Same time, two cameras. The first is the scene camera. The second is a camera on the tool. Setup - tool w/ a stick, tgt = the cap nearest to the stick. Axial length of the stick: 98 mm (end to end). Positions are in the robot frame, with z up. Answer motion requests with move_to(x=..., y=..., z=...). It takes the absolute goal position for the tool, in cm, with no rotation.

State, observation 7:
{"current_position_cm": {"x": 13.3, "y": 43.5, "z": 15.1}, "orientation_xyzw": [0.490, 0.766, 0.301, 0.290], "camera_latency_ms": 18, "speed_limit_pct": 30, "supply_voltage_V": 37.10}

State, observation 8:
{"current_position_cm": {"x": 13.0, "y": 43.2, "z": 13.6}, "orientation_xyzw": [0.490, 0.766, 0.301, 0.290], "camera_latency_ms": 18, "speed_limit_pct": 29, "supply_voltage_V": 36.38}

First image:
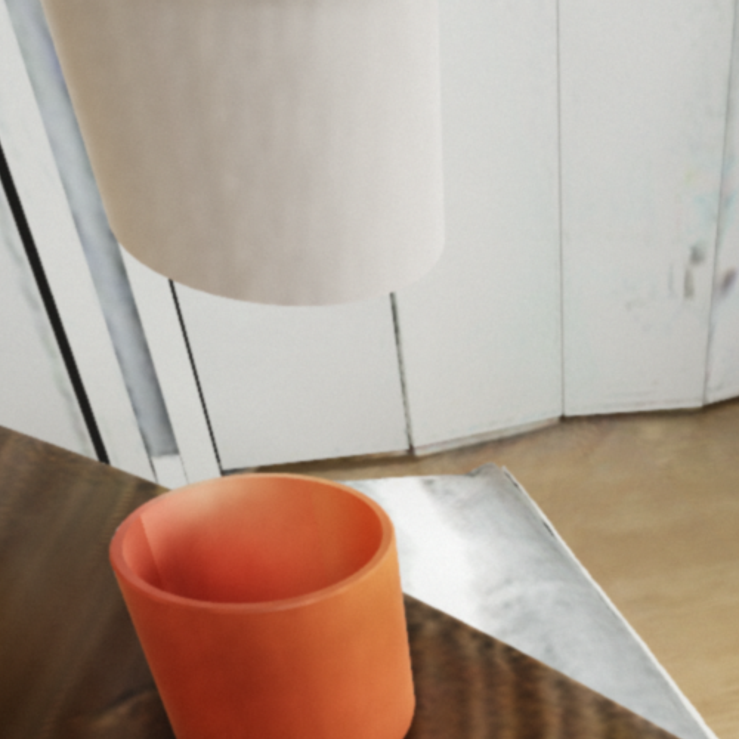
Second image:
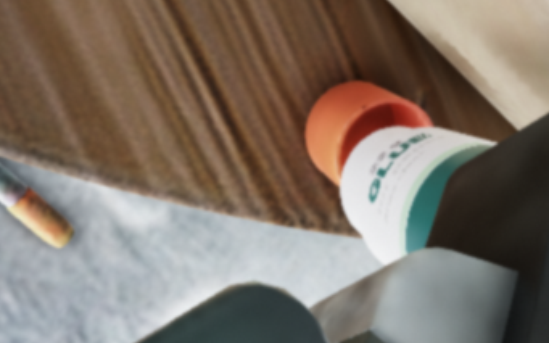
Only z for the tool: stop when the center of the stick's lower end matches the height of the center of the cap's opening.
move_to(x=13.0, y=43.2, z=10.4)
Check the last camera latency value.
18 ms
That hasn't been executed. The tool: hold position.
move_to(x=13.0, y=43.2, z=13.6)
